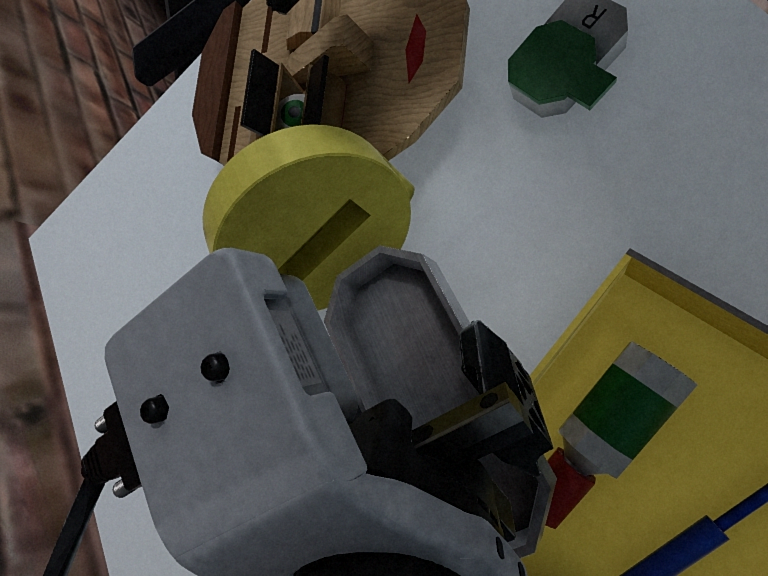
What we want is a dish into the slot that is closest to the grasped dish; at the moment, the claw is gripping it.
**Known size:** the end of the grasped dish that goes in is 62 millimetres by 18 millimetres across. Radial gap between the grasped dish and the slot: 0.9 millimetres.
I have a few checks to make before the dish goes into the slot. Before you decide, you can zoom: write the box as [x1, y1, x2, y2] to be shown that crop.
[170, 90, 550, 470]
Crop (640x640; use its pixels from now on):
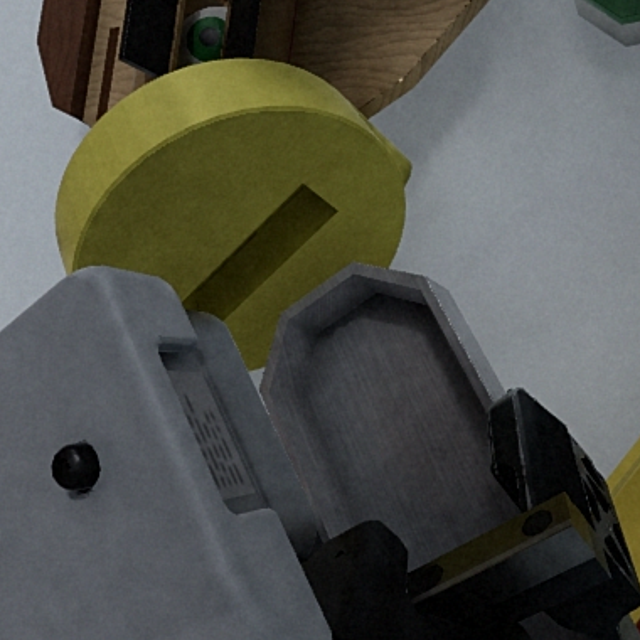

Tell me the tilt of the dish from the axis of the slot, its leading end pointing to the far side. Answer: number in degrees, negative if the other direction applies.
-13

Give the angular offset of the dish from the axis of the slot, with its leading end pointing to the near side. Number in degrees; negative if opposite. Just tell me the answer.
13

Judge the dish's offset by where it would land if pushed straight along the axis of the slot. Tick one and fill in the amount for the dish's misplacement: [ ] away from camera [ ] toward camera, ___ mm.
Toward camera, 3.7 mm
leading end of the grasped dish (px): (330, 294)
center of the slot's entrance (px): (253, 263)
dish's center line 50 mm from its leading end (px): (399, 438)
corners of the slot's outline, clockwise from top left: (168, 314), (302, 182), (338, 211), (210, 333)
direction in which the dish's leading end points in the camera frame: [-0.40, -0.83, 0.38]
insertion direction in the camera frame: [-0.42, -0.70, 0.58]
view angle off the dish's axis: 64°
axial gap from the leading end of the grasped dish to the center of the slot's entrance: 31.1 mm
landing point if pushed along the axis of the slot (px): (293, 232)
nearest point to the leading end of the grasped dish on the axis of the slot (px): (287, 327)
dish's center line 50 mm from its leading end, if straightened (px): (405, 418)
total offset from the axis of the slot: 17.0 mm
